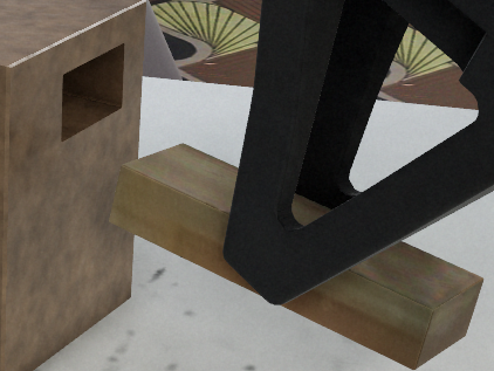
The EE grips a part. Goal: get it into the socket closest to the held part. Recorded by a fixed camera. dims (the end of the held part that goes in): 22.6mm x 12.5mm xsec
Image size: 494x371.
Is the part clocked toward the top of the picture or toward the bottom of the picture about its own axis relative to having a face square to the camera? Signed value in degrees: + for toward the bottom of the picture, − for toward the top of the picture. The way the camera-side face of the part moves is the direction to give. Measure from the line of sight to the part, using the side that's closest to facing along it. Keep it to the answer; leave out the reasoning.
25
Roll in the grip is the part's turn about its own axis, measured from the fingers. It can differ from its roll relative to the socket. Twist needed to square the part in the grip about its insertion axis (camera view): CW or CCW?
CW
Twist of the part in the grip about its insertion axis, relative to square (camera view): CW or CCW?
CCW
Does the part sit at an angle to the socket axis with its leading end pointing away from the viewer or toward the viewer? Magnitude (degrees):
2 degrees away
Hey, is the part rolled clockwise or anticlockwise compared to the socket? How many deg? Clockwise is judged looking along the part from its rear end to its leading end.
5 degrees clockwise
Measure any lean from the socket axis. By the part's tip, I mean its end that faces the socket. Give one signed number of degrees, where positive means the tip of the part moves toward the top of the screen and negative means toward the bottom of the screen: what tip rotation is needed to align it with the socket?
-9
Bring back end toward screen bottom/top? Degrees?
Toward screen top, 9°
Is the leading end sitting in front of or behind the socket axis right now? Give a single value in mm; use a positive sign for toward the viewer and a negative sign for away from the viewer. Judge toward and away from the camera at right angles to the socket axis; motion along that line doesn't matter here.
1
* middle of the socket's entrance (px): (93, 91)
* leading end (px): (145, 181)
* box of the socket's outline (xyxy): [60, 42, 125, 142]
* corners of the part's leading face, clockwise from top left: (120, 163), (183, 141), (169, 197), (106, 222)
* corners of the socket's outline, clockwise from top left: (62, 74), (125, 42), (121, 107), (60, 142)
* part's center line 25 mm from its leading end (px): (252, 230)
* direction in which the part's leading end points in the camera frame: [-0.78, -0.39, 0.49]
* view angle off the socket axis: 62 degrees
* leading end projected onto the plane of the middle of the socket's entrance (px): (74, 162)
